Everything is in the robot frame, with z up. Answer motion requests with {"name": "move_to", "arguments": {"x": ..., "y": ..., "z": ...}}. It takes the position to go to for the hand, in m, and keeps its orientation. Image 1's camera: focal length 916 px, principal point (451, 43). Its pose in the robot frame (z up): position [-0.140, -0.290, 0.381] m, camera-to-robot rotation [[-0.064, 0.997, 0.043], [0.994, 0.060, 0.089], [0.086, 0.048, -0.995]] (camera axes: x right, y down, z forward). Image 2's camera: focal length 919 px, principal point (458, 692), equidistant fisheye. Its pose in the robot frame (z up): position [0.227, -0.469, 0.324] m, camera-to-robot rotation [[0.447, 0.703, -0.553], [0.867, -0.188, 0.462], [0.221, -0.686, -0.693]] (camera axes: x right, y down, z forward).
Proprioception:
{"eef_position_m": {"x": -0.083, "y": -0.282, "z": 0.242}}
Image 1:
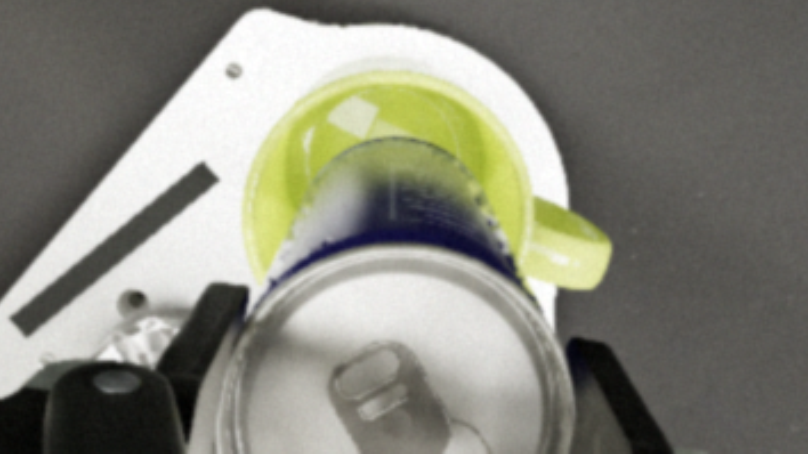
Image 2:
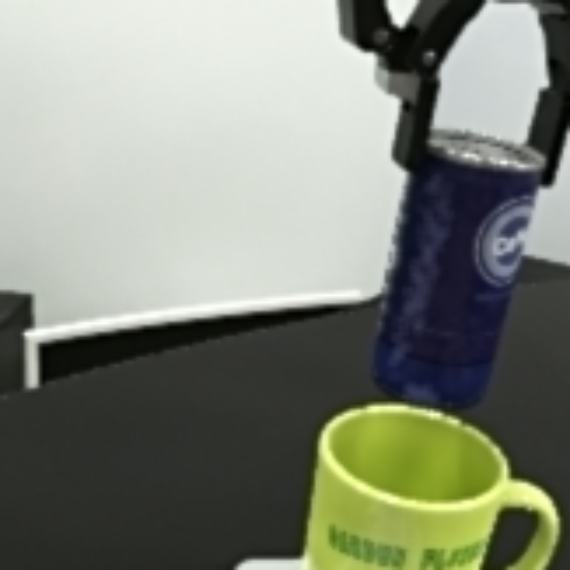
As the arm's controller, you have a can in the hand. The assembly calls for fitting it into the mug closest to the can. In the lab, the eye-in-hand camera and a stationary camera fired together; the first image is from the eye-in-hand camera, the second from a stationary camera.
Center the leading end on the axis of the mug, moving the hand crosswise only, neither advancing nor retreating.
{"name": "move_to", "arguments": {"x": -0.079, "y": -0.282, "z": 0.242}}
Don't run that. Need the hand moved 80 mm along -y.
{"name": "move_to", "arguments": {"x": -0.083, "y": -0.362, "z": 0.242}}
